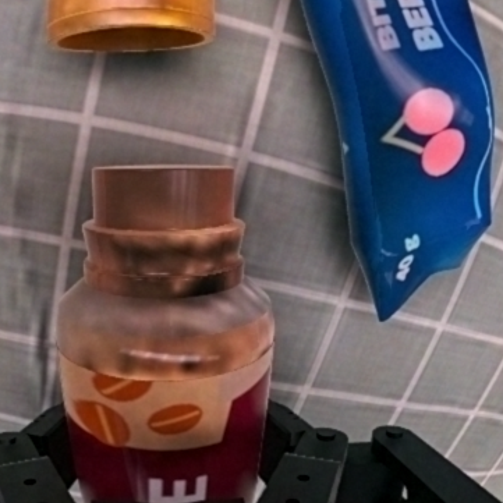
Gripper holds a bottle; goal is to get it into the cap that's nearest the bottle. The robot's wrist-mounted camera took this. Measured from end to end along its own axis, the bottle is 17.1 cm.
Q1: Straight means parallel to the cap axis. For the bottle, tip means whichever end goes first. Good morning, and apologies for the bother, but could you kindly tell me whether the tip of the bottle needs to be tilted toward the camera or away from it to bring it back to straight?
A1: Toward

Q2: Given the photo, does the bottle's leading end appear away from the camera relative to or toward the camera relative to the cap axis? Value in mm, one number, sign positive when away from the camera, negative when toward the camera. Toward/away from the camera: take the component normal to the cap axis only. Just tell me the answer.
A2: -2.2

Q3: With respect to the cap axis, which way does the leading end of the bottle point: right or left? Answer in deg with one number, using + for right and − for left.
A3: 1
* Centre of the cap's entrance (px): [131, 40]
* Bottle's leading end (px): [163, 166]
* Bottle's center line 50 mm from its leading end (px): [165, 363]
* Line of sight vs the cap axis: 80°
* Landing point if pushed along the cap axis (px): [161, 38]
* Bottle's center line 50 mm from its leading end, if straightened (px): [168, 355]
